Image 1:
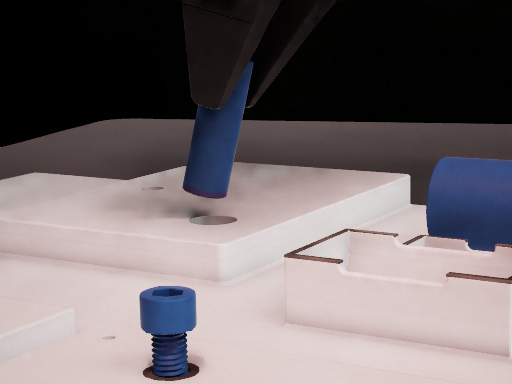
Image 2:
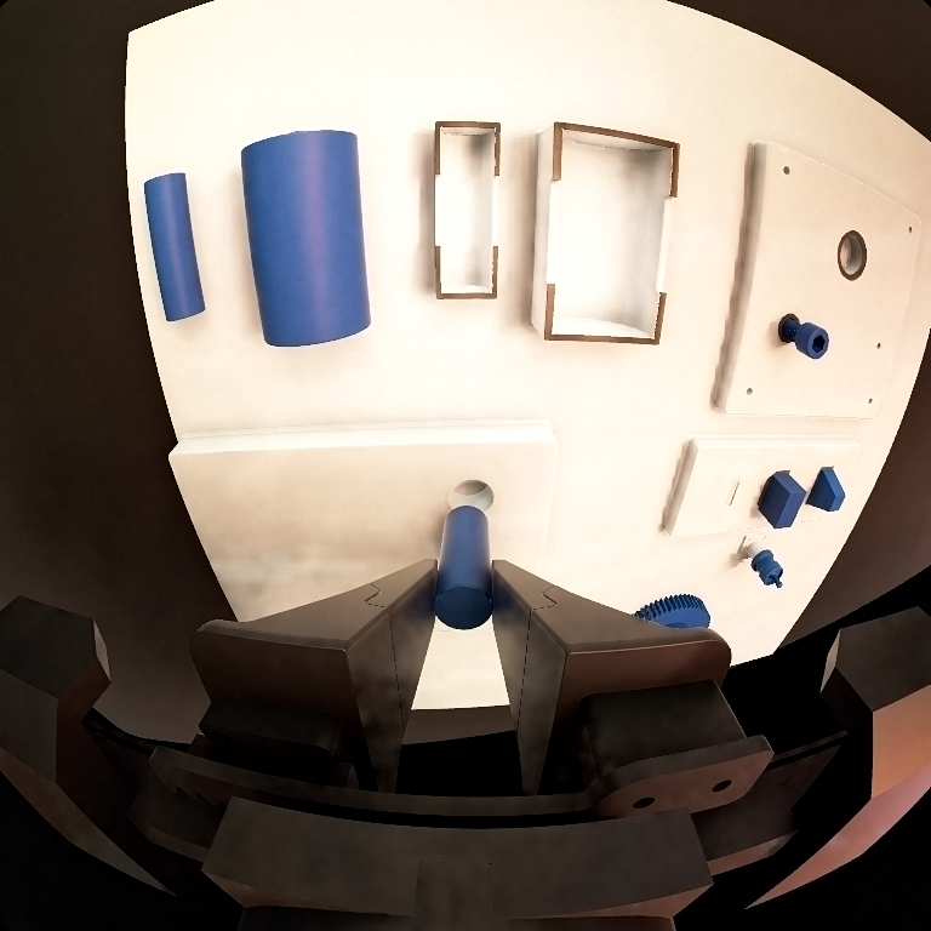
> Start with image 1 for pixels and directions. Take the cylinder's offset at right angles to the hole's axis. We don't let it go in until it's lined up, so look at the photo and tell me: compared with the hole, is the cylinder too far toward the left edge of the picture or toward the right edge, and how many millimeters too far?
Toward the left edge, 2.8 mm
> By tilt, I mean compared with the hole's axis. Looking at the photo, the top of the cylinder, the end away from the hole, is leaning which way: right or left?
right
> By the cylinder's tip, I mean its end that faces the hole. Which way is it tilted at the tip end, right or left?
left
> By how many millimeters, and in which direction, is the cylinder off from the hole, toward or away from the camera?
4.8 mm away from the camera
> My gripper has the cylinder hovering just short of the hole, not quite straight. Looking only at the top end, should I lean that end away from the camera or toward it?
Away from the camera.
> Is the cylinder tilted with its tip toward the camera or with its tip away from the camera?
It's tilted 3° with its tip away from the camera.
